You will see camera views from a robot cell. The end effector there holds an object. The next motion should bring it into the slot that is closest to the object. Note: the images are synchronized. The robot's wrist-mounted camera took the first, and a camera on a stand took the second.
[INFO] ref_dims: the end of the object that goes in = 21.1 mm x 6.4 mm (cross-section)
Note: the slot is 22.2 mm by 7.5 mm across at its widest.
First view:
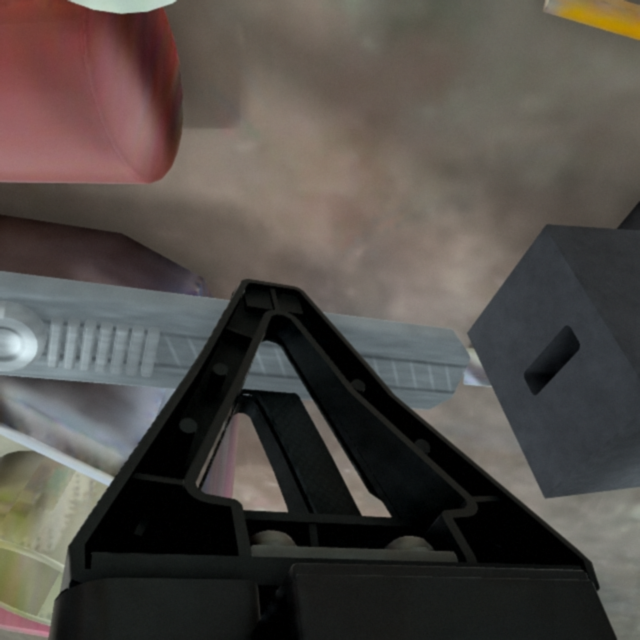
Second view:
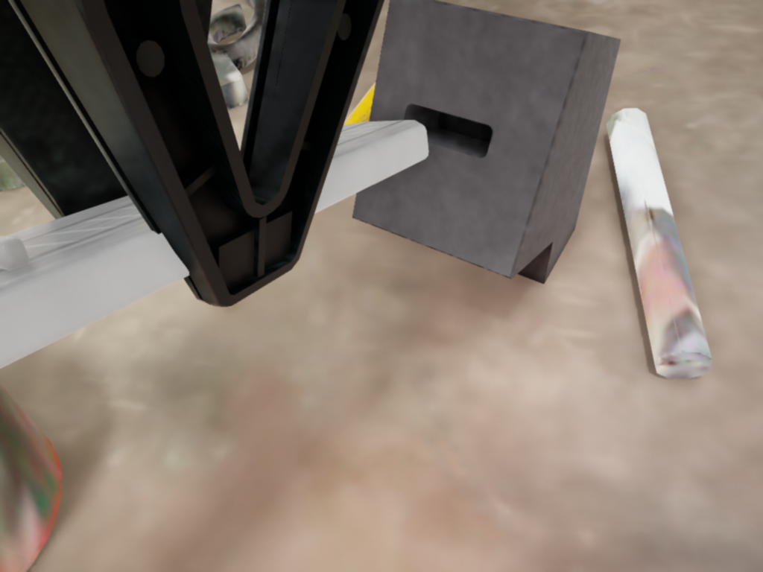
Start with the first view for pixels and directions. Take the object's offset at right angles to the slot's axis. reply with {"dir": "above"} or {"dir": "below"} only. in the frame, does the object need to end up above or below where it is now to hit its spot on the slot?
{"dir": "above"}

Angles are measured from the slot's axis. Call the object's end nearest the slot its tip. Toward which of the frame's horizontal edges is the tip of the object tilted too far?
Toward the bottom edge

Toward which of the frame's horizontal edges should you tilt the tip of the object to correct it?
Toward the top edge

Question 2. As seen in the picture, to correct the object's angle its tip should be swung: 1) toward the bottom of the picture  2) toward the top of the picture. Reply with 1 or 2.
2

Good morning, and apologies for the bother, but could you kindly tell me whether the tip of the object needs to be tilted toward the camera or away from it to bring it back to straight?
Away

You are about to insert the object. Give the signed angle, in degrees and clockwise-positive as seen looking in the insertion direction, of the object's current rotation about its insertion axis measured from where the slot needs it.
-17°

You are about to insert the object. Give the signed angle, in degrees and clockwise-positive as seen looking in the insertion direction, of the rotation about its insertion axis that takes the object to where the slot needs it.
+17°

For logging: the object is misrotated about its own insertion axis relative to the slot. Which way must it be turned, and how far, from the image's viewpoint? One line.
clockwise 17 degrees
